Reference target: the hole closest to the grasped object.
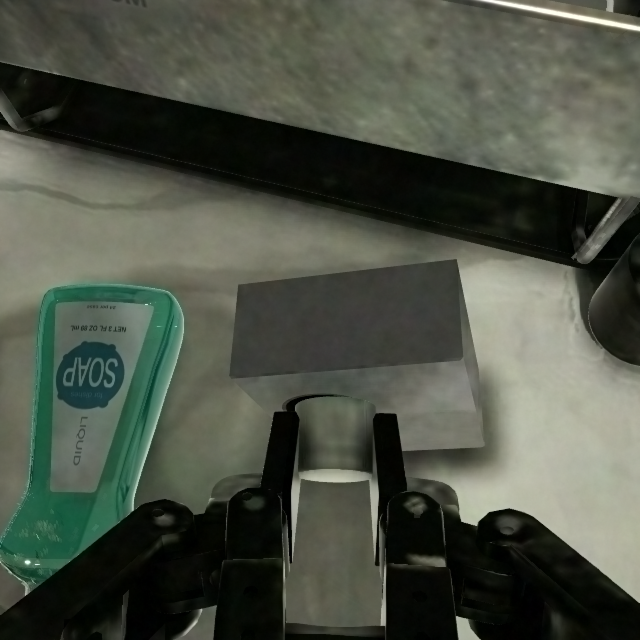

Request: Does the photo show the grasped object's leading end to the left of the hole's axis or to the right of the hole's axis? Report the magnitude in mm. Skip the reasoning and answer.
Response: Right, 3.0 mm
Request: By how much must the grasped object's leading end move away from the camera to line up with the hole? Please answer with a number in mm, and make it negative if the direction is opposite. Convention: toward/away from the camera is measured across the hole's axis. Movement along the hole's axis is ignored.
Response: +16.4
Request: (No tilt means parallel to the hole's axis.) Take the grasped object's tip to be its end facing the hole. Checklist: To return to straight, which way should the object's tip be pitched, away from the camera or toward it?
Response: The tip should be pitched 4° away from the camera.
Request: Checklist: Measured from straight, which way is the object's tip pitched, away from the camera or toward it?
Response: The tip is pitched 4° toward the camera.
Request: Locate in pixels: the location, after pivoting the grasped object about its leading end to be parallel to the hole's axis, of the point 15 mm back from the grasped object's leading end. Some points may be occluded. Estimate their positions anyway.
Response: (334, 460)
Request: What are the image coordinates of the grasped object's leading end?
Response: (335, 407)
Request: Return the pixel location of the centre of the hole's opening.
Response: (325, 409)
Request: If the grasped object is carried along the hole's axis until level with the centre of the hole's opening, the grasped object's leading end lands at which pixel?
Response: (336, 389)
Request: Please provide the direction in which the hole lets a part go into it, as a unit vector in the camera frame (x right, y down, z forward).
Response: [0.03, -0.89, 0.45]
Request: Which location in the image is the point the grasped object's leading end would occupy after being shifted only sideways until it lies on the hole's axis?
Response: (324, 425)
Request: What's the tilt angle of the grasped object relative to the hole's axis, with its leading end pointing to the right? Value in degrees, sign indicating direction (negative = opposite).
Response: -1
